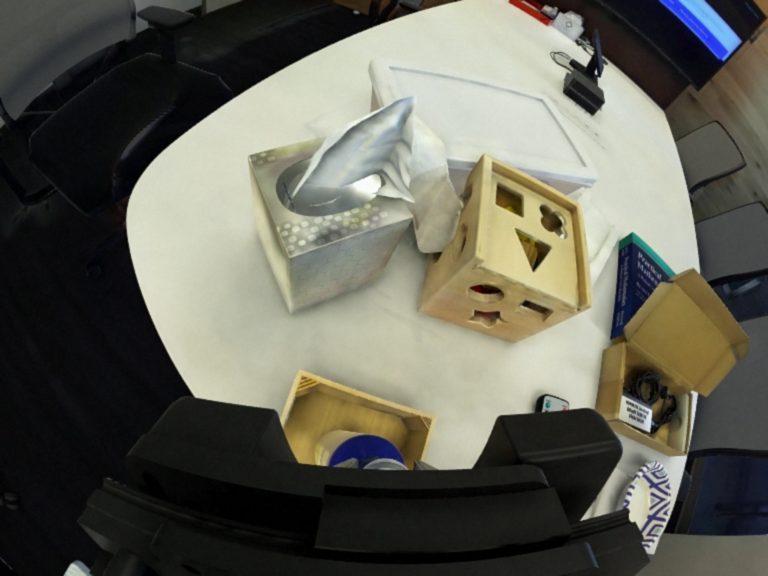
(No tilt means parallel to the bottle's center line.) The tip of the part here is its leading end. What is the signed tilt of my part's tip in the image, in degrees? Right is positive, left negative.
14.9°
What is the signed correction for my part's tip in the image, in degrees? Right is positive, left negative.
-14.9°
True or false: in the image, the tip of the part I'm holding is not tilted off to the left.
True
